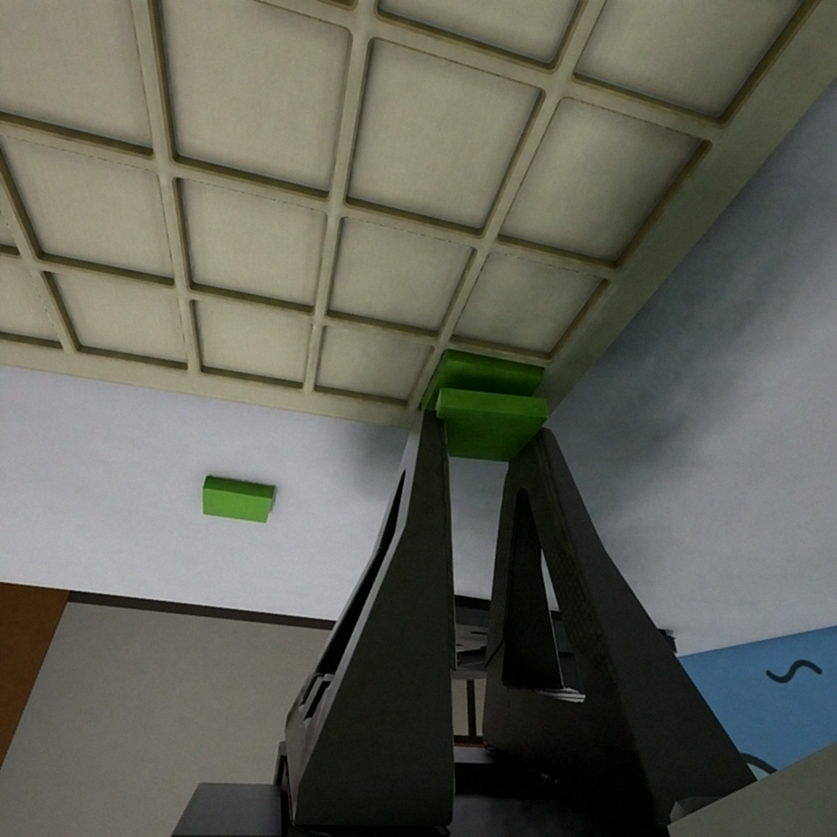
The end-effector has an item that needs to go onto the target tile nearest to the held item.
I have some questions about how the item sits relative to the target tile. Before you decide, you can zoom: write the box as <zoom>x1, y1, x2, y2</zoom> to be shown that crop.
<zoom>350, 290, 590, 530</zoom>
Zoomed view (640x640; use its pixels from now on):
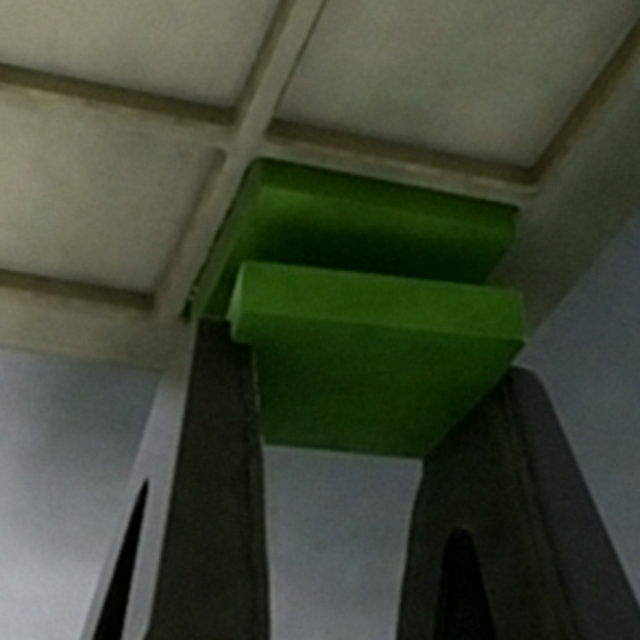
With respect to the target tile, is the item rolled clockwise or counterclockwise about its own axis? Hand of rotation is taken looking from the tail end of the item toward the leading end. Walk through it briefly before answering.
Across its leading end, its midline runs from (221, 331) to (479, 358)
Matched to the target tile, that would run from (225, 322) to (472, 366)
So it's rolled about 8° counterclockwise
Answer: Counterclockwise
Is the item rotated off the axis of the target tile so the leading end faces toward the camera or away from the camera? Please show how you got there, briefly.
If it were straight, the item would be seen about 56° from end-on
It's seen about 60° from end-on
Its tail end leans 60 - 56 = 4° away from the camera, so its leading end points toward the camera
Answer: Toward
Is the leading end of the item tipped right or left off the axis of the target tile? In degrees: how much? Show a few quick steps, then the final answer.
Leading end at (351, 344)
10 mm back along its center line: (353, 439)
If it were straight, that would be at (357, 435)
The difference has a component of 4.6 px left
At about 11.02 px/mm, that's 4.6 / 11.02 = 0.4 mm
Its tail end leans asin(0.4 / 10) = 2° that way, so its leading end points right
Answer: 2 deg right
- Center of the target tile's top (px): (345, 291)
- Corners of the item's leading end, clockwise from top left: (242, 258), (523, 288), (441, 416), (203, 392)
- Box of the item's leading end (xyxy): [203, 258, 523, 416]
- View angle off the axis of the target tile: 53 deg
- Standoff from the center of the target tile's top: 6.4 mm
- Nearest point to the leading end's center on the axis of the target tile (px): (348, 345)
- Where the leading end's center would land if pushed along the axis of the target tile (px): (347, 291)
